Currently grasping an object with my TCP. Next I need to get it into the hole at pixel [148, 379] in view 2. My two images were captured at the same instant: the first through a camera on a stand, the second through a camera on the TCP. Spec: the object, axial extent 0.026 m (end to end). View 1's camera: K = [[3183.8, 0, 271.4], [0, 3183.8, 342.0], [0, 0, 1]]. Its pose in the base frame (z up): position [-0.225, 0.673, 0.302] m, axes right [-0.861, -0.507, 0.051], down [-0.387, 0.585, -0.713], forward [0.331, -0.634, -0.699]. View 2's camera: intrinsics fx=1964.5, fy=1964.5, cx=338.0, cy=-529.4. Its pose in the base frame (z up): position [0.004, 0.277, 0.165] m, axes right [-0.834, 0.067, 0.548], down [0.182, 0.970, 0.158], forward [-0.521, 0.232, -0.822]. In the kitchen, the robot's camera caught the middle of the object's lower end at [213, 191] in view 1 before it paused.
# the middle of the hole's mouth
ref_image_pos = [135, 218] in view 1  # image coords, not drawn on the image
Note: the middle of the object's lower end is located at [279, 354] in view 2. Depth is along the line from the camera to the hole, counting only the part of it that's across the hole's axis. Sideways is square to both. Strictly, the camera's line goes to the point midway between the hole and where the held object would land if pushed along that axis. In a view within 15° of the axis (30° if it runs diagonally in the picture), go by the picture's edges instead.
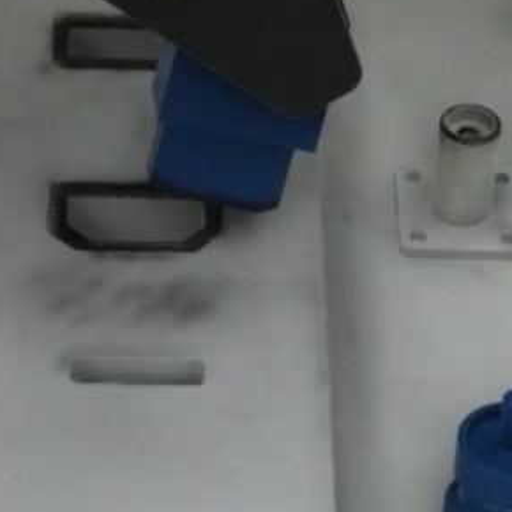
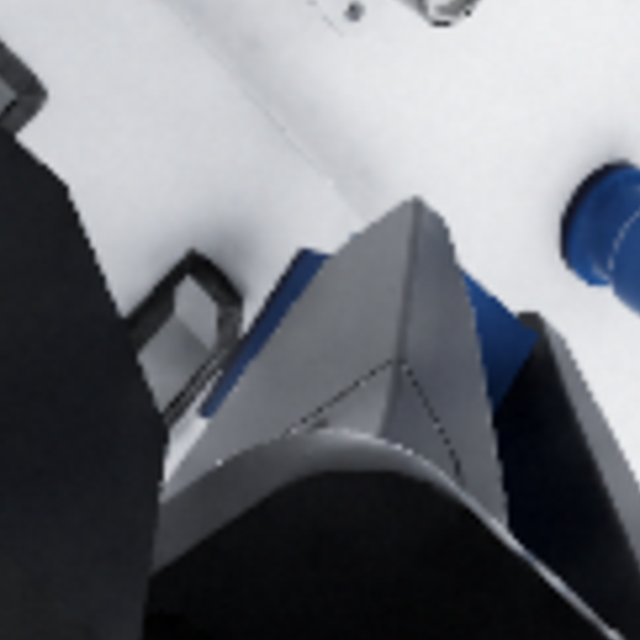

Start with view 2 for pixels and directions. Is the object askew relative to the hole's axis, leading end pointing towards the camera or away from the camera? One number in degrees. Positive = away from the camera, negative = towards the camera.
19
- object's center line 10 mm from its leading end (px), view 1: [231, 122]
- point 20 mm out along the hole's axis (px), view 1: [139, 103]
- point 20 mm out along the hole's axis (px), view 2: [256, 503]
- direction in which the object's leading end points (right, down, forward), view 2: [-0.50, 0.22, 0.84]
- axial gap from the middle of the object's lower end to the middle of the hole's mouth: 8 mm
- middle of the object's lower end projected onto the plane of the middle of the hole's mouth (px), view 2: [237, 312]
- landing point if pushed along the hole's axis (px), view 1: [210, 235]
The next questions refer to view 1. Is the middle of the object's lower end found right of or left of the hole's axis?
right
